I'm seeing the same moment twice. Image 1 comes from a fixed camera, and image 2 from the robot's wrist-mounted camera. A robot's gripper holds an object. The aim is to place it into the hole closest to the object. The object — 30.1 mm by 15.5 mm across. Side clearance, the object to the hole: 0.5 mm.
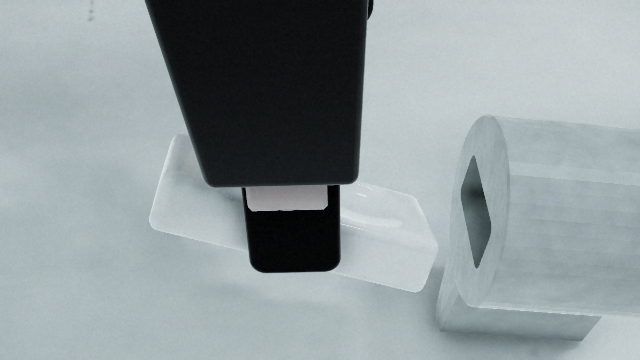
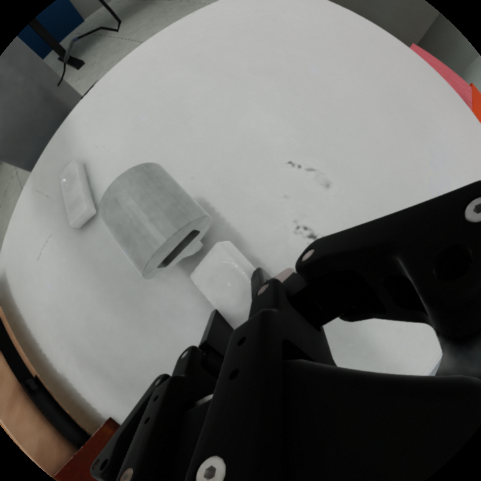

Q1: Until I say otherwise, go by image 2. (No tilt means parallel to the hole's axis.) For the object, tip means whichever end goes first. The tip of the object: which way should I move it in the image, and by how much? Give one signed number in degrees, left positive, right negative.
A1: 3°
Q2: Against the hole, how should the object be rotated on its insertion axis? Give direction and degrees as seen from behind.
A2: Clockwise 19°
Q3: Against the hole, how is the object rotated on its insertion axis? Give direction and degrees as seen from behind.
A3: Anticlockwise 19°
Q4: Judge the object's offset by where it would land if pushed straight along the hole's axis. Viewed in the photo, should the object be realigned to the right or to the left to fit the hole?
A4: Left
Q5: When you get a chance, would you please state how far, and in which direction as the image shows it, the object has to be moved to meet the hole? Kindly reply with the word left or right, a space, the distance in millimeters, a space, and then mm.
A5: left 9.4 mm
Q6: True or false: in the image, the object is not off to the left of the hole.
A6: True
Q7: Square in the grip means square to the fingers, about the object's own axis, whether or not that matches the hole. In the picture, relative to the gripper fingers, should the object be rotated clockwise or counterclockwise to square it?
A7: It should be rotated clockwise.
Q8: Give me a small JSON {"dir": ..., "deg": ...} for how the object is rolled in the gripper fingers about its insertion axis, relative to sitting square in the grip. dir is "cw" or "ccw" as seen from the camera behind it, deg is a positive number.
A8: {"dir": "ccw", "deg": 12}
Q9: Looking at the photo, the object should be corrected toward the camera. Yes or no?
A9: Yes
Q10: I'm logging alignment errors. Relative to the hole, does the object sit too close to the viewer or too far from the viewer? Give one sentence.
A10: It sits too far from the viewer.
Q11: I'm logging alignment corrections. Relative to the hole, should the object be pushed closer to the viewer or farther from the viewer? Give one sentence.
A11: It should be pushed closer to the viewer.
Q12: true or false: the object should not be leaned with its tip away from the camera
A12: true
